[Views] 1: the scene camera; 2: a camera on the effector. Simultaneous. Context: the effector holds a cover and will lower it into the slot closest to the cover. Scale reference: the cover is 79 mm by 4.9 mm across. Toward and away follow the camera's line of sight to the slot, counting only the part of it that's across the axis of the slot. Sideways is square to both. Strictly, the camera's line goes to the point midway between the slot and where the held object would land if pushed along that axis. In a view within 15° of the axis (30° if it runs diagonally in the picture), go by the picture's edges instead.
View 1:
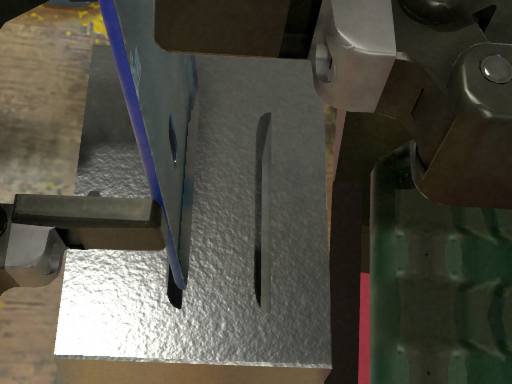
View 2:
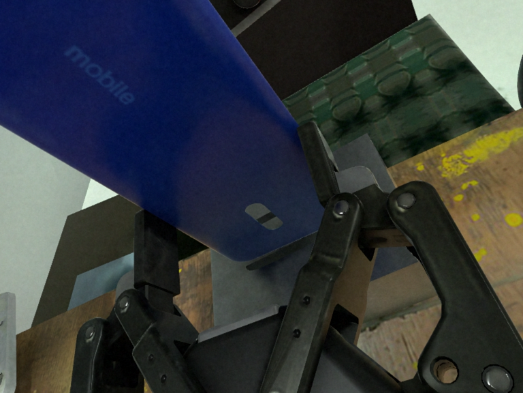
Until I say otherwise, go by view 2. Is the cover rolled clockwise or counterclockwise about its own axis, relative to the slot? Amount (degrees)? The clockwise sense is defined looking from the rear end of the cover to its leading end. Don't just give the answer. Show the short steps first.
Across its leading end, its midline runs from (243, 261) to (351, 213)
Matched to the slot, that would run from (243, 262) to (350, 213)
So it's rolled about 1° clockwise
Answer: Clockwise, 1 deg
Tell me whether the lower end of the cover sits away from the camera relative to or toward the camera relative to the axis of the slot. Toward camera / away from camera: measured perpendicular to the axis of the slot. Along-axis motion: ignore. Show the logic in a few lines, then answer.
View 2: leading end at (294, 239), slot at (303, 242)
View 1: leading end at (187, 190), slot at (179, 201)
Let g be the gap along the axis, d the offset away from view 2's camera, and s the offset downward in view 2
s ≈ 1.6 mm
In view 2 it looks 5.0 mm out along the axis: 0.63 g + 0.78 d = 5.0
In view 1 it looks 2.9 mm across the axis (right is positive): 0.89 d - 0.45 s = 2.9
Solving: g = 2.9 mm, d = 4.1 mm
Answer: Away
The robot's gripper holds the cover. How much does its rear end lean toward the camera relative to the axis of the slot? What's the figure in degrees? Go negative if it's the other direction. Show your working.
Leading end at (294, 239)
50 mm back along its center line: (248, 200)
If it were straight, that would be at (244, 194)
The difference has a component of 6.9 px toward the camera
At about 1.35 px/mm, that's 6.9 / 1.35 = 5.1 mm
Its rear end leans asin(5.1 / 50) = 6° that way, so its leading end points away from the camera
Answer: 6
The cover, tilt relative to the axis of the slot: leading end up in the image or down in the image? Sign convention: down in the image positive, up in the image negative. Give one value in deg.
-1
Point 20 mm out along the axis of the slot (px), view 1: (179, 175)
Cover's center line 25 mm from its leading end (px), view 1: (182, 157)
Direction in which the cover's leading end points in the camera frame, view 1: [0.00, 0.42, 0.91]
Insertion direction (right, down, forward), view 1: [-0.09, 0.46, 0.88]
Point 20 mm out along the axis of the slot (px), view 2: (285, 227)
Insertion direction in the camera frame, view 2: [0.55, 0.51, 0.66]
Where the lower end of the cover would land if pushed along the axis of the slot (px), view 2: (297, 241)
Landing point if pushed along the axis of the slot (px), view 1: (187, 193)
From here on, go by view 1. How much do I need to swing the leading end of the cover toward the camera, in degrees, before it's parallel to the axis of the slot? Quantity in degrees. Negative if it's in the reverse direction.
2
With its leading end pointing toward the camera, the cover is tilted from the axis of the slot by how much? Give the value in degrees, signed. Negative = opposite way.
-2
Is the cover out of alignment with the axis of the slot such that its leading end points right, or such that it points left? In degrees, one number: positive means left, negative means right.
-5
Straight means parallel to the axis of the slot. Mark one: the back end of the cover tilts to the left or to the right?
left
